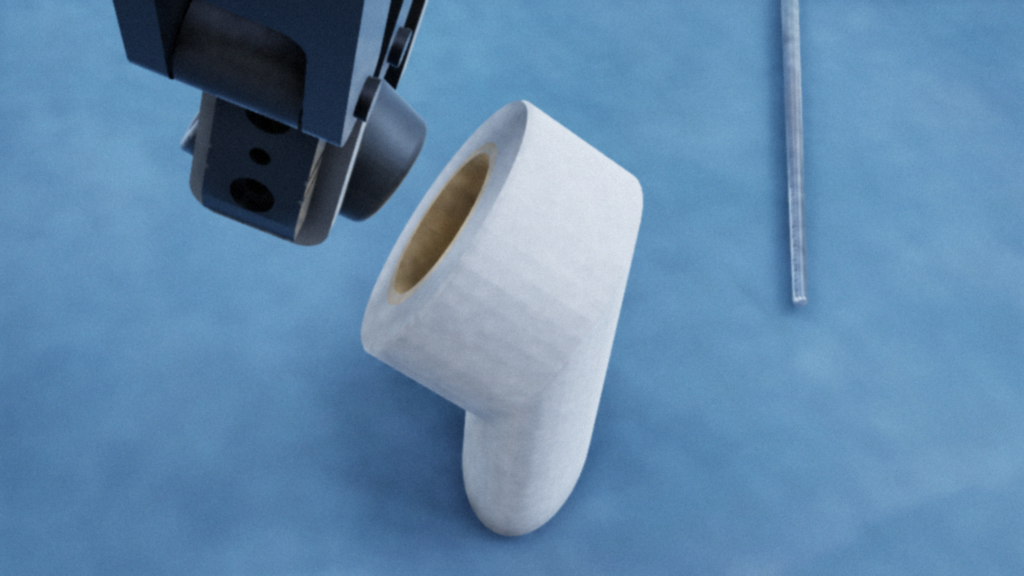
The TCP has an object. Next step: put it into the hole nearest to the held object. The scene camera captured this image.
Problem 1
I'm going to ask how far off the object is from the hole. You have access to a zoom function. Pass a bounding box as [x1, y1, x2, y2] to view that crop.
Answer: [310, 60, 580, 330]
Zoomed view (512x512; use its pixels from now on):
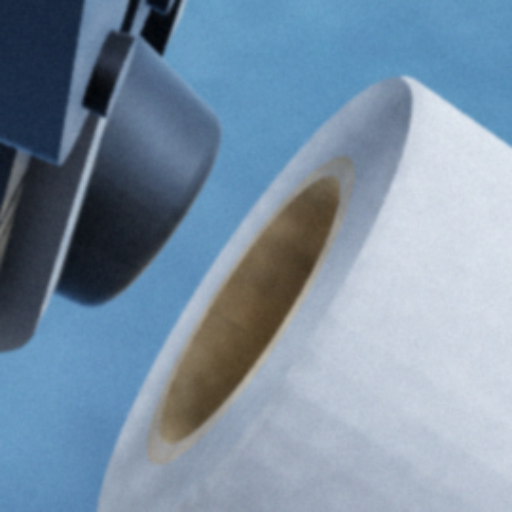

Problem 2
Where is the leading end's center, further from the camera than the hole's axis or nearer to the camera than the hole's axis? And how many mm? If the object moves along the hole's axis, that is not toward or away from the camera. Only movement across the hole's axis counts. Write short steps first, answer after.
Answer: Leading end at (159, 217), hole at (247, 308)
Gap along the axis ≈ 10.6 mm
Pushed straight in, it lands at (258, 281)
Its miss has a component of 6.3 px further from the camera
Scale that way ≈ 2.44 px/mm
Offset = 6.3 / 2.44 = 2.6 mm
=> 2.6 mm further

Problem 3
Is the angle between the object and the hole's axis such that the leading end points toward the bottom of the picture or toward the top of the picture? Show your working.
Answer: Leading end at (159, 217)
10 mm back along its center line: (66, 152)
If it were straight, that would be at (63, 155)
The difference has a component of 4.0 px toward the top of the picture
At about 11.51 px/mm, that's 4.0 / 11.51 = 0.3 mm
Its rear end leans asin(0.3 / 10) = 2° that way, so its leading end points toward the bottom of the picture
=> down

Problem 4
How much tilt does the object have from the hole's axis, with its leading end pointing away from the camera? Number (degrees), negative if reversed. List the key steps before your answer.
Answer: Leading end at (159, 217)
10 mm back along its center line: (66, 152)
If it were straight, that would be at (63, 155)
The difference has a component of 0.5 px nearer to the camera
At about 1.3 px/mm, that's 0.5 / 1.3 = 0.4 mm
Its rear end leans asin(0.4 / 10) = 2° that way, so its leading end points further from the camera
=> 2

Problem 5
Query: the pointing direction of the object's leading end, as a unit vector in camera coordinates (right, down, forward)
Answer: [0.78, 0.53, 0.33]

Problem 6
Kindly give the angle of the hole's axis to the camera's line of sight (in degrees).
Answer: 77

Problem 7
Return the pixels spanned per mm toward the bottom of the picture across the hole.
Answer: 11.3

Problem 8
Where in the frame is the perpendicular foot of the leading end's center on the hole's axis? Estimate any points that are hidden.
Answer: (148, 244)
